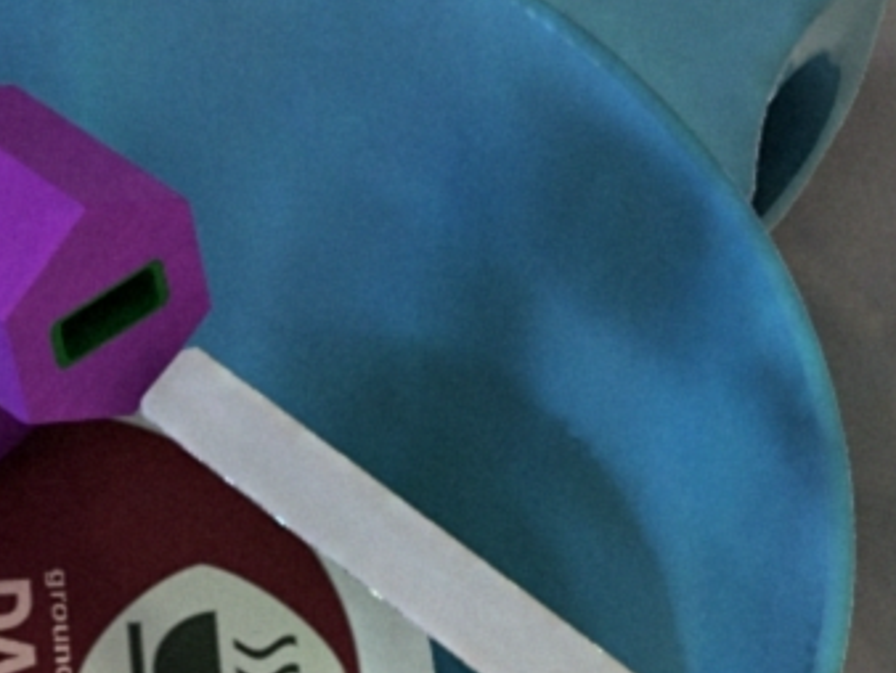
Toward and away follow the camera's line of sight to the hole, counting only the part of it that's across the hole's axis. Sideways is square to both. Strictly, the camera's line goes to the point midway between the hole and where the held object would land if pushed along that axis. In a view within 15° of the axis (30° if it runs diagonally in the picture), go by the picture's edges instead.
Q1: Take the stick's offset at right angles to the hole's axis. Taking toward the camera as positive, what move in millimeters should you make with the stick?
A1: 4 mm
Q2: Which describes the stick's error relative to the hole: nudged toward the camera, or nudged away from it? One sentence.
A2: It's nudged away from the camera.
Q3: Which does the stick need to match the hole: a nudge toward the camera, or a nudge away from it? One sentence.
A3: It needs a nudge toward the camera.
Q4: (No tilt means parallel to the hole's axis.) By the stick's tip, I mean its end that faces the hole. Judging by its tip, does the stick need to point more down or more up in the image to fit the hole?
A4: down
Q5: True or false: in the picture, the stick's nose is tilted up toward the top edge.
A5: True
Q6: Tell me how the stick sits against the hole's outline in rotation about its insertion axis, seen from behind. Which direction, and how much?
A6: Counterclockwise, 27 degrees
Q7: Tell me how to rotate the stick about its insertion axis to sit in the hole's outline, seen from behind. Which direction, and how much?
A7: Clockwise, 27 degrees
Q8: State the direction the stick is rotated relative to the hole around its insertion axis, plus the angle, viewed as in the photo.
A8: counterclockwise, 27°
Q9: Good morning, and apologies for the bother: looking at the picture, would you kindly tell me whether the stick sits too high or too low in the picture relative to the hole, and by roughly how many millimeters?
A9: Too low, by 1 mm
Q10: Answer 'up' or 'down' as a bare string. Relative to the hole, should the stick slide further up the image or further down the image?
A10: up
